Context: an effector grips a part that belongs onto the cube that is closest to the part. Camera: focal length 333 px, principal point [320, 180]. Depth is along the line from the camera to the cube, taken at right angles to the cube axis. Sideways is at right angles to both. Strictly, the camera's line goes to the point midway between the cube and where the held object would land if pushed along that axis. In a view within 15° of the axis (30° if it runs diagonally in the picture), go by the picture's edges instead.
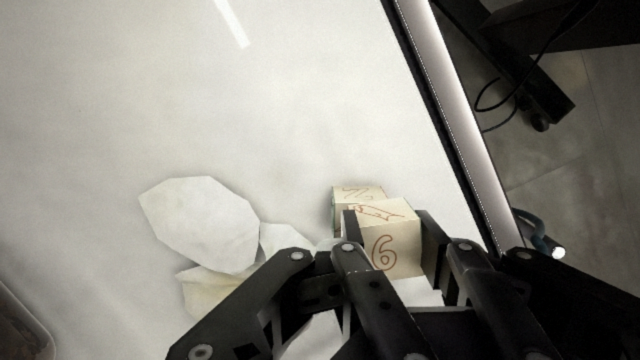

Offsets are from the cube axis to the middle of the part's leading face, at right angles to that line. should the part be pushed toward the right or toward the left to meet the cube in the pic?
toward the left
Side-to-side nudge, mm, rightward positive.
-8.8 mm
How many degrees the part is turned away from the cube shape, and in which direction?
9° counterclockwise
